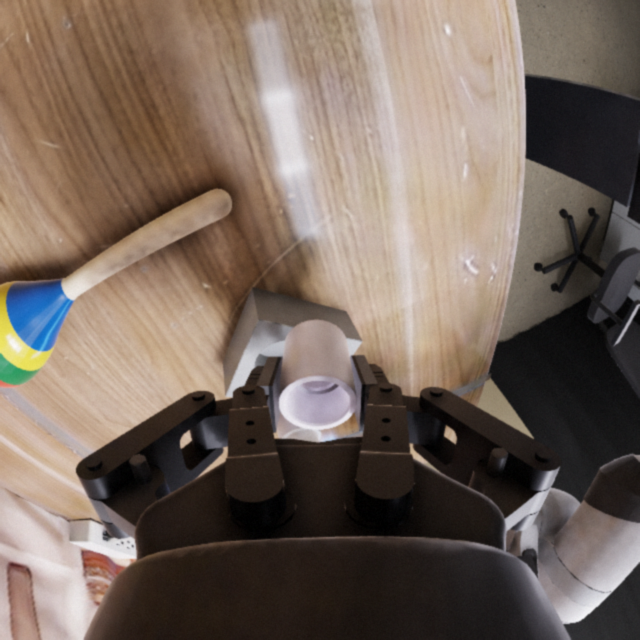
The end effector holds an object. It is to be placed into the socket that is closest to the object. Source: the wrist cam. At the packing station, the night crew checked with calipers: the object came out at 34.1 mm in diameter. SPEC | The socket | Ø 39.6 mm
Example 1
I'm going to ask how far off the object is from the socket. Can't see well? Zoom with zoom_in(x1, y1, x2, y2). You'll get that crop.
zoom_in(210, 170, 500, 460)
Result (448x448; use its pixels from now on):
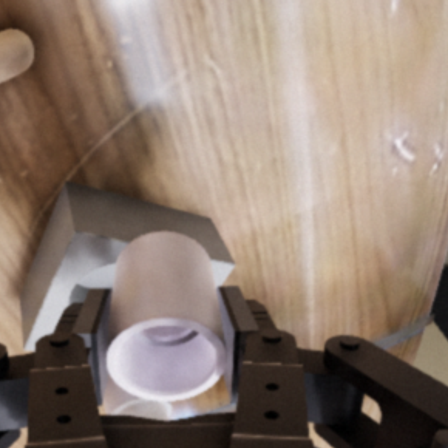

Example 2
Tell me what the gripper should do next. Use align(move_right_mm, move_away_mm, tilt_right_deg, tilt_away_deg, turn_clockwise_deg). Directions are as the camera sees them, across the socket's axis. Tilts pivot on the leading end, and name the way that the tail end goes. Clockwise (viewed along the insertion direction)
align(-19.4, 23.2, 12, 11, 0)

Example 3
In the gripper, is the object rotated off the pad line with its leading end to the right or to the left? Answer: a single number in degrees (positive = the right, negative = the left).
-0.5
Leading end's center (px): [163, 272]
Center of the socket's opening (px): [117, 299]
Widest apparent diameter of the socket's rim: 98 px
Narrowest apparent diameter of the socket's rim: 66 px
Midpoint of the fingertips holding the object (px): [164, 322]
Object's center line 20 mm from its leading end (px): [164, 309]
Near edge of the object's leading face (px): [154, 231]
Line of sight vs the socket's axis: 47.6 degrees
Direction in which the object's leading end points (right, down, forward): [-0.03, -0.51, 0.86]
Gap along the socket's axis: 1.6 cm
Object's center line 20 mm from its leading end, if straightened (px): [179, 314]
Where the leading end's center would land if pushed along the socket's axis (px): [152, 244]
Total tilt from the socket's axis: 16.2 degrees
